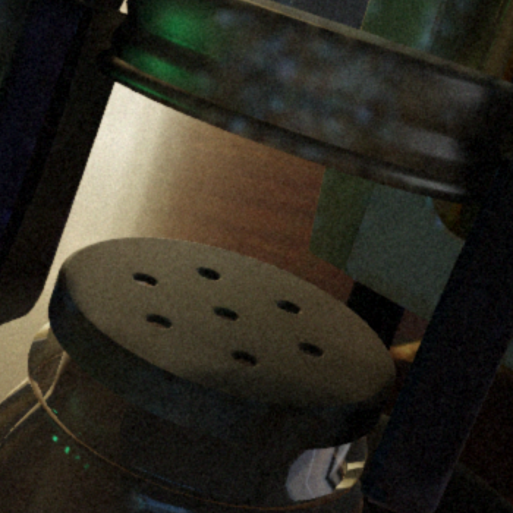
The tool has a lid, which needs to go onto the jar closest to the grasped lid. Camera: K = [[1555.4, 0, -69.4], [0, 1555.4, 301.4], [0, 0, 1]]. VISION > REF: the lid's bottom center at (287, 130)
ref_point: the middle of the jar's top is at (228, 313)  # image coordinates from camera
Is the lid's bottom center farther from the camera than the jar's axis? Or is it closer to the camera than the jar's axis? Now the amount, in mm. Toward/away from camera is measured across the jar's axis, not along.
closer, 2.5 mm
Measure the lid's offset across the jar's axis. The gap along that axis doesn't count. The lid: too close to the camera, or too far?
Too close
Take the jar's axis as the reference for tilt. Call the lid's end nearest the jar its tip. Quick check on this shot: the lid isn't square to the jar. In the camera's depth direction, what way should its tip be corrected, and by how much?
Away from the camera, 11°
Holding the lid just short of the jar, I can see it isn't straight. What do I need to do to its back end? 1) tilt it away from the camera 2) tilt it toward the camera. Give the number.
2
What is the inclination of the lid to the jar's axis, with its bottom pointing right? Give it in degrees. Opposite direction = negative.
-3
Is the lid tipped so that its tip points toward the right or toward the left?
Its tip points toward the left.
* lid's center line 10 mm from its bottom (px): (320, 42)
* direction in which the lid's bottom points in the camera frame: [-0.30, 0.92, 0.26]
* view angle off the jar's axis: 68°
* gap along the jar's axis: 23.7 mm
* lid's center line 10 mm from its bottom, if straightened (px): (315, 43)
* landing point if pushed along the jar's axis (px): (225, 320)
